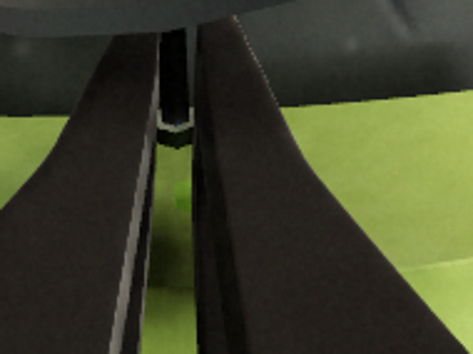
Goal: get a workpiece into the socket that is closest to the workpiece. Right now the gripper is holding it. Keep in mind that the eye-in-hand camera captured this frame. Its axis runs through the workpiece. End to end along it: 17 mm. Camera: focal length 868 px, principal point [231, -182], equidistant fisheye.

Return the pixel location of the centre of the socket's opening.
[199, 195]
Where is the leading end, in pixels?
[176, 137]
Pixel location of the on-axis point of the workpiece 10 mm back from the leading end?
[172, 69]
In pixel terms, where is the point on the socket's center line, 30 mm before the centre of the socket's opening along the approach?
[193, 26]
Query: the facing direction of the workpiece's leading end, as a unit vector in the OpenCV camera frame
[0.02, 0.97, 0.24]
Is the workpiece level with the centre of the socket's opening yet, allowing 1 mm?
no
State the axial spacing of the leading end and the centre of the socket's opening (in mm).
9.5
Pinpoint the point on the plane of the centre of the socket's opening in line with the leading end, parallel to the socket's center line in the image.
[179, 183]
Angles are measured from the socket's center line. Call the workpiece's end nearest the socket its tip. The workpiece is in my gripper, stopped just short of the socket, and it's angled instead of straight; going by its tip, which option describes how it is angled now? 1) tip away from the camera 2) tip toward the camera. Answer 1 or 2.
2
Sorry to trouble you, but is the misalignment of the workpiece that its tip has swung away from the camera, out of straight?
No
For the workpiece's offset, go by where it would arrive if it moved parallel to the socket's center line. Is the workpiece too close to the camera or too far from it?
Too far
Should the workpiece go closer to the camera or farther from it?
Closer
